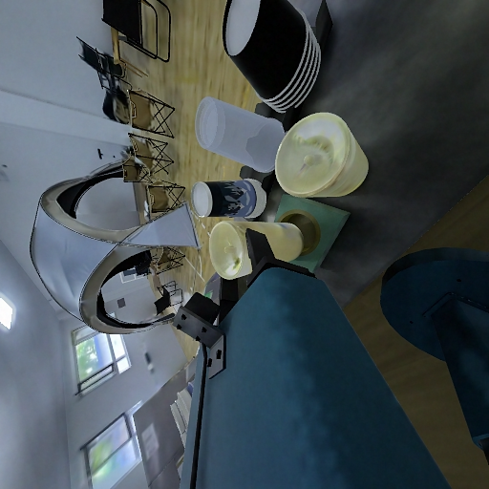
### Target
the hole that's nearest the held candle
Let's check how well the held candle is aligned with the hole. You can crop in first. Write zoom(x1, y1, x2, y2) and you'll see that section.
zoom(210, 160, 360, 310)
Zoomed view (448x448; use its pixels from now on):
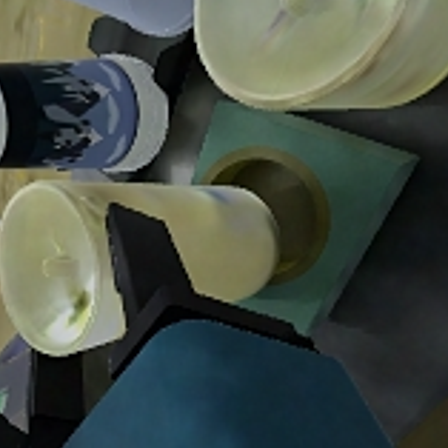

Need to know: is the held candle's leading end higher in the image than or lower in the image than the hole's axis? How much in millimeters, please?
Lower, 7.9 mm

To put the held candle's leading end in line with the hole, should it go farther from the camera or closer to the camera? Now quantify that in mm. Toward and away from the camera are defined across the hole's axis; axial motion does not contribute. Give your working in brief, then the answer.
Leading end at (226, 243), hole at (254, 218)
Gap along the axis ≈ 8.2 mm
Pushed straight in, it lands at (232, 241)
Its miss has a component of 29.4 px farther from the camera
Scale that way ≈ 1.43 px/mm
Offset = 29.4 / 1.43 = 20.6 mm
Final answer: Closer, 20.6 mm

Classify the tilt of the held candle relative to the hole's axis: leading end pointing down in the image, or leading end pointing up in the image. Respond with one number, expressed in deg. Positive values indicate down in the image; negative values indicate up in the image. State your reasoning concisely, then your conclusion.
Leading end at (226, 243)
50 mm back along its center line: (179, 250)
If it were straight, that would be at (182, 263)
The difference has a component of 13.2 px up in the image
At about 1.77 px/mm, that's 13.2 / 1.77 = 7.5 mm
Its rear end leans asin(7.5 / 50) = 9° that way, so its leading end points down in the image
Final answer: 9
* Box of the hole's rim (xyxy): [202, 158, 316, 275]
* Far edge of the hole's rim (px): (207, 238)
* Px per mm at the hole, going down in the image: 1.6
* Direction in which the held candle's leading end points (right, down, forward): [0.72, -0.08, 0.69]
